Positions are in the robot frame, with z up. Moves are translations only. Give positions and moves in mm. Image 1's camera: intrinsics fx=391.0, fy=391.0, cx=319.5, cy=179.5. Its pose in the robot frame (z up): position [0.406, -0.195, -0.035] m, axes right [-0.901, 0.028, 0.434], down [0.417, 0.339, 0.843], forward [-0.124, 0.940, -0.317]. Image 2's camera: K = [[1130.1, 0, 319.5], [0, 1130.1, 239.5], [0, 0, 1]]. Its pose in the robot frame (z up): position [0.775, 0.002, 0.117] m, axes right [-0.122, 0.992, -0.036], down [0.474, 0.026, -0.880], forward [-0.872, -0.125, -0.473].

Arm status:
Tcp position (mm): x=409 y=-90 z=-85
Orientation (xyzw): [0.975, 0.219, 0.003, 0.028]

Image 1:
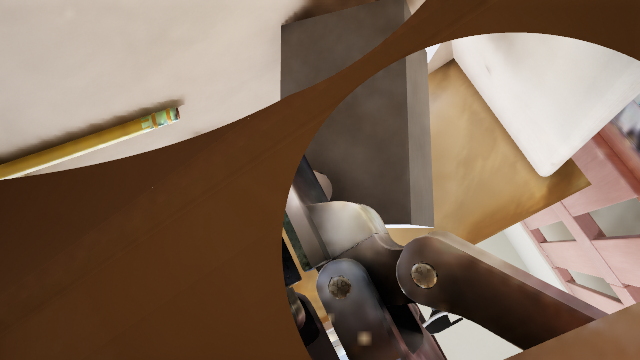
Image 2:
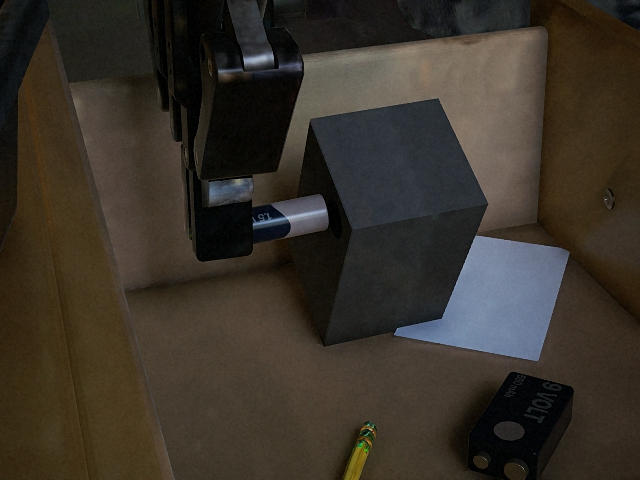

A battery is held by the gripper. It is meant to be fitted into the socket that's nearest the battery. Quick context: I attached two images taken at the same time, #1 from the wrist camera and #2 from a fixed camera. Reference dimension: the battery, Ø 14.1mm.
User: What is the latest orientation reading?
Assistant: [0.975, 0.219, 0.003, 0.028]
